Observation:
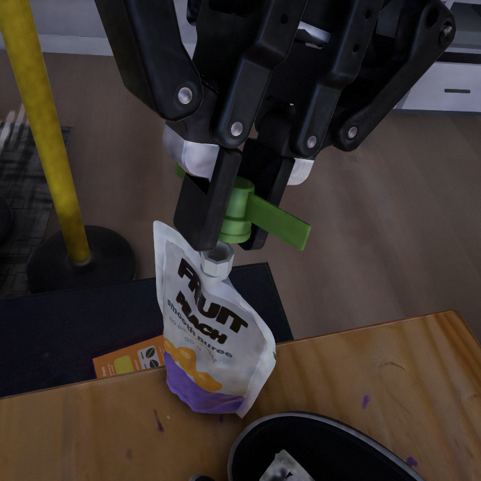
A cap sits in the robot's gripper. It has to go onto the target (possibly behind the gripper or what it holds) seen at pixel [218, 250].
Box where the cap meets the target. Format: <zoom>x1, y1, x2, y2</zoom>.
<zoom>140, 140, 280, 280</zoom>
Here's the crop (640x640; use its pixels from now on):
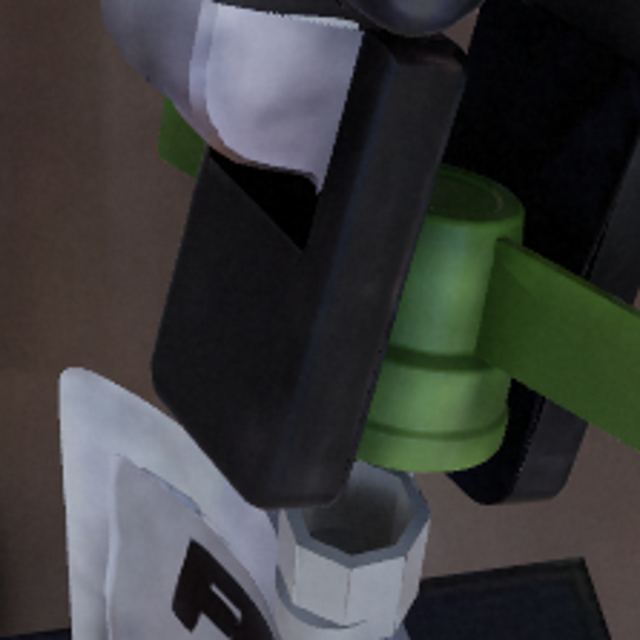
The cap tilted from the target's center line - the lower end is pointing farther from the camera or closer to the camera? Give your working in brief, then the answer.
If it were straight, the cap would be seen about 39° from end-on
It's seen about 64° from end-on
Its top leans 64 - 39 = 25° farther from the camera, so its lower end points closer to the camera
So: closer
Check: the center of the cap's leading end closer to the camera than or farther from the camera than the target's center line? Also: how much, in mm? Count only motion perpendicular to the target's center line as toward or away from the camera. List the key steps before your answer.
Lower end at (391,419), target at (356,506)
Gap along the axis ≈ 9.2 mm
Pushed straight on, it lands at (381,488)
Its miss has a component of 21.9 px farther from the camera
Scale that way ≈ 9.5 px/mm
Offset = 21.9 / 9.5 = 2.3 mm
So: farther, 2.3 mm
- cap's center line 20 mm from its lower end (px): (441,187)
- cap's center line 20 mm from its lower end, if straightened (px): (417,245)
